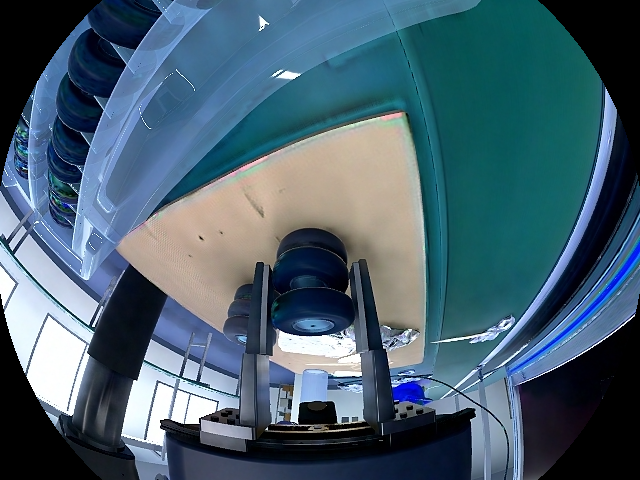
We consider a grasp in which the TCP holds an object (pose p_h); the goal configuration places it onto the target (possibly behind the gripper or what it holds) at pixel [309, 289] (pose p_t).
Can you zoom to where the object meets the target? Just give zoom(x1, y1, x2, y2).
zoom(230, 220, 390, 380)
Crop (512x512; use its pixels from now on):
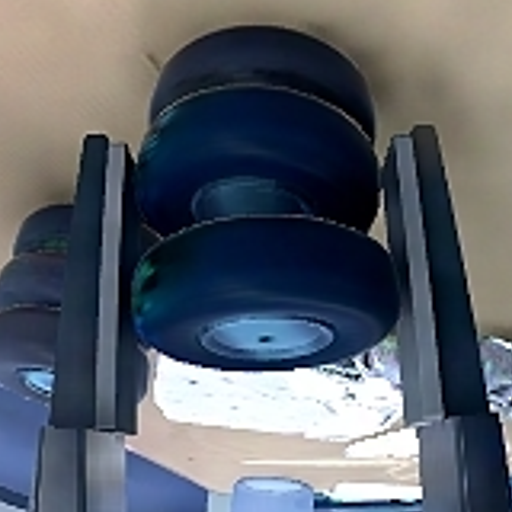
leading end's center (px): (264, 264)
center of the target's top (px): (253, 223)
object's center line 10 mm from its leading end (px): (266, 319)
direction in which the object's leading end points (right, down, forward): [-0.05, -0.76, 0.65]
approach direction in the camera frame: [0.06, -0.71, 0.71]
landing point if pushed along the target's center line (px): (267, 229)

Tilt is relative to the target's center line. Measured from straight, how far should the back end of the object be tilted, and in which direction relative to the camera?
4°, toward the camera

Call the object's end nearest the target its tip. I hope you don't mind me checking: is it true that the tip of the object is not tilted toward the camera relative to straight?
No

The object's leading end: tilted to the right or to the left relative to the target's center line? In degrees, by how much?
7° left

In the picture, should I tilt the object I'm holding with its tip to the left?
No
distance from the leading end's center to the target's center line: 2.9 mm
